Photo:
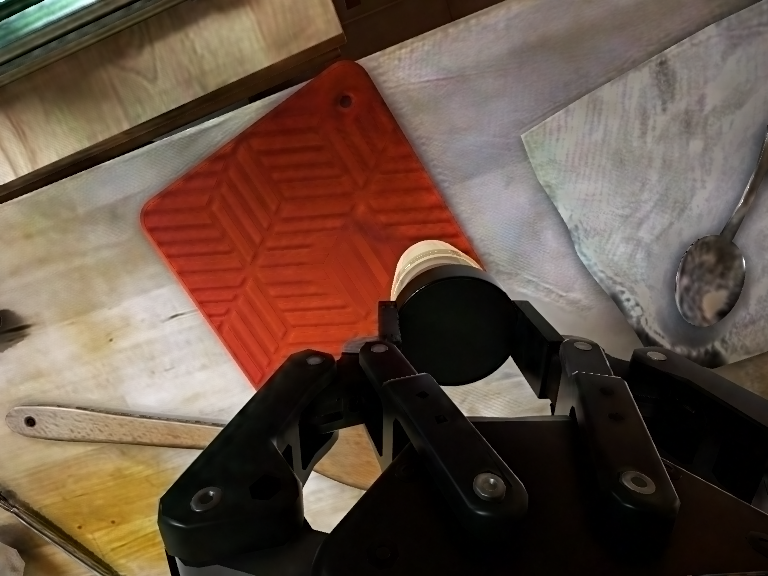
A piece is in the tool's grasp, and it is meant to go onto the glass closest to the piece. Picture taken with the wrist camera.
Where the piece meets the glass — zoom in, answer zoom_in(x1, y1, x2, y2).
zoom_in(320, 210, 550, 440)
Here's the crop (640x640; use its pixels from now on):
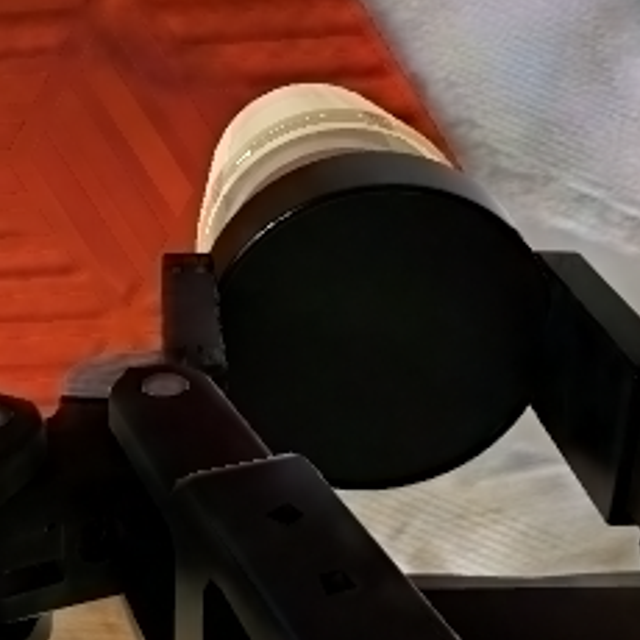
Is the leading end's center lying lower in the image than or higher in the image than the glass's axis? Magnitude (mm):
lower, 3 mm
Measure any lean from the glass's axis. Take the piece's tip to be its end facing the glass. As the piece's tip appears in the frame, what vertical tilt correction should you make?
Tip tilted down
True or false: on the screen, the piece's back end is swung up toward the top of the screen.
False
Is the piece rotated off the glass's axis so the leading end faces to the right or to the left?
left
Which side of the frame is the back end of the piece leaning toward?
Right
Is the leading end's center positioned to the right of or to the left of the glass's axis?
right
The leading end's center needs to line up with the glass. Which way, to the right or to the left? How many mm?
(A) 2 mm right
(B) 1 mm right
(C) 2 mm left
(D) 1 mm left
C
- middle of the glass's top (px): [345, 271]
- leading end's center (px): [362, 306]
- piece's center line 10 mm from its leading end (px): [375, 340]
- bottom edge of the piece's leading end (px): [351, 444]
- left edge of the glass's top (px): [200, 269]
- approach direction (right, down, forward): [0.06, -0.17, 0.98]
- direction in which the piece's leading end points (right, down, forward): [-0.03, -0.41, 0.91]
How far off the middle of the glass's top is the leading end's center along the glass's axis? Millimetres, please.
Unclear when looking along the axis: about 3 to 21 mm. A side view would settle it.
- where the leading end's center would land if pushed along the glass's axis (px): [356, 291]
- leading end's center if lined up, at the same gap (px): [350, 284]
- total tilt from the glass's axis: 15 degrees
